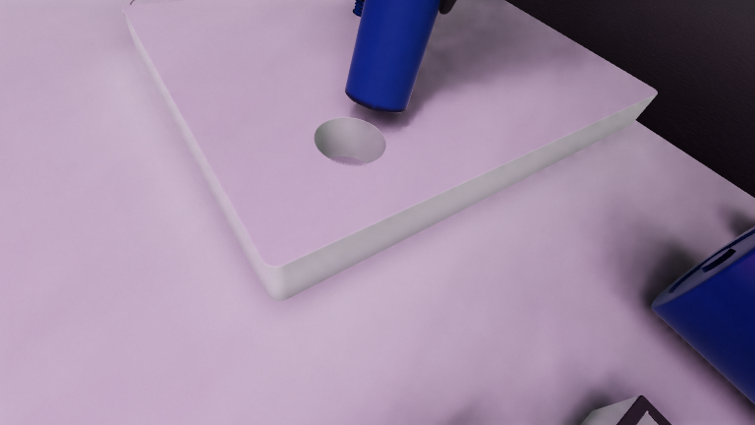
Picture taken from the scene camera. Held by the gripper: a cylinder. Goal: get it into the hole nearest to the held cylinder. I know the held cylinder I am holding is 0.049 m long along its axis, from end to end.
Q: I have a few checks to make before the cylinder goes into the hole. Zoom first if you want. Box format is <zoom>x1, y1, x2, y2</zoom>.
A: <zoom>240, 0, 490, 250</zoom>
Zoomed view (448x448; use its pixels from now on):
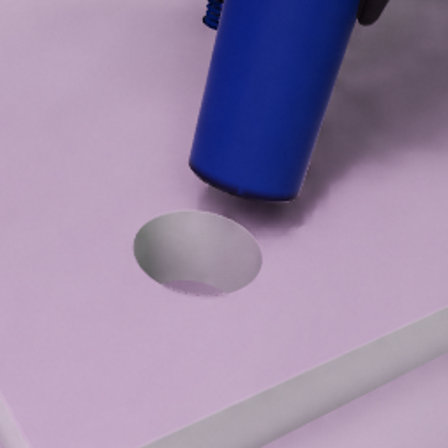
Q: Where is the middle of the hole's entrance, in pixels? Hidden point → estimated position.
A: (198, 249)
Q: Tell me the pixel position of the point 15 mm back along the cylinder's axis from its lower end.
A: (275, 63)
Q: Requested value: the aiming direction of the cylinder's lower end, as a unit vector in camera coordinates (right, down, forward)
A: [-0.27, 0.79, 0.55]
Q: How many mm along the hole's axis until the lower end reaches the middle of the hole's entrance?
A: 6 mm
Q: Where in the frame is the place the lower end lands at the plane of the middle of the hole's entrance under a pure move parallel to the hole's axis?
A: (236, 218)
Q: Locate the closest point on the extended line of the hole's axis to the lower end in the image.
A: (203, 210)
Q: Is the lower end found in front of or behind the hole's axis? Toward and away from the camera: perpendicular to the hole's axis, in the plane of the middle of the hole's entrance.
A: Behind
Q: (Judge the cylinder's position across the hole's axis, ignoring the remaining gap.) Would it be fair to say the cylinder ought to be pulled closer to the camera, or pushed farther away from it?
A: pulled
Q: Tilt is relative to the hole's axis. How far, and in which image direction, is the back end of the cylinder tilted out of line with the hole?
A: 5.6° to the right
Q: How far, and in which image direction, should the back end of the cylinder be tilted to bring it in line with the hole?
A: 5.6° to the left
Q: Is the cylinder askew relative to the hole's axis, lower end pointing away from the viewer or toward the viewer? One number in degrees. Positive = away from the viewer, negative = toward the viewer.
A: -16.1
